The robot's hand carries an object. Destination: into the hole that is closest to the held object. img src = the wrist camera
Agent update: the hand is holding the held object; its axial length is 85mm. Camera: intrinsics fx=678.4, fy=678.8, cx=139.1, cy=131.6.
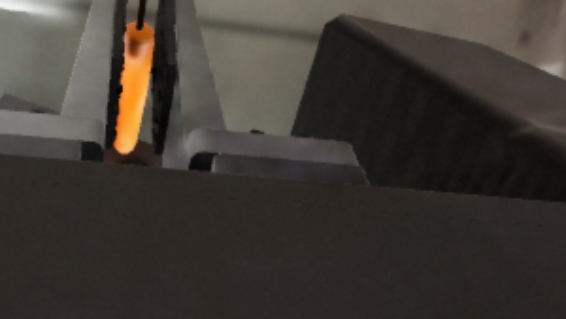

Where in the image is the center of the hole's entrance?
[135, 173]

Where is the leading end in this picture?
[123, 147]

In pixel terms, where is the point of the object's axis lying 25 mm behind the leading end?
[131, 88]

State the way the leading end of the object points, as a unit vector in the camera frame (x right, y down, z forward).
[-0.10, 0.68, 0.72]

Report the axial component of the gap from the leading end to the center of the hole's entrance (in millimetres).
1.4 mm

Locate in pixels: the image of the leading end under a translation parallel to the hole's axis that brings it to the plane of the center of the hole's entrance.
[123, 150]

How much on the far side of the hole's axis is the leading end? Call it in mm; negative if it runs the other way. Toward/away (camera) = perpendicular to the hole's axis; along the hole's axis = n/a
+7.8

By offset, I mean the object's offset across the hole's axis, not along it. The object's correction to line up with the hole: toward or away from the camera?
Toward

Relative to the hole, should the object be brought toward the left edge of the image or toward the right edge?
It should be brought toward the right edge.

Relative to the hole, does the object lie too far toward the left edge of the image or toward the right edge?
It lies too far toward the left edge.
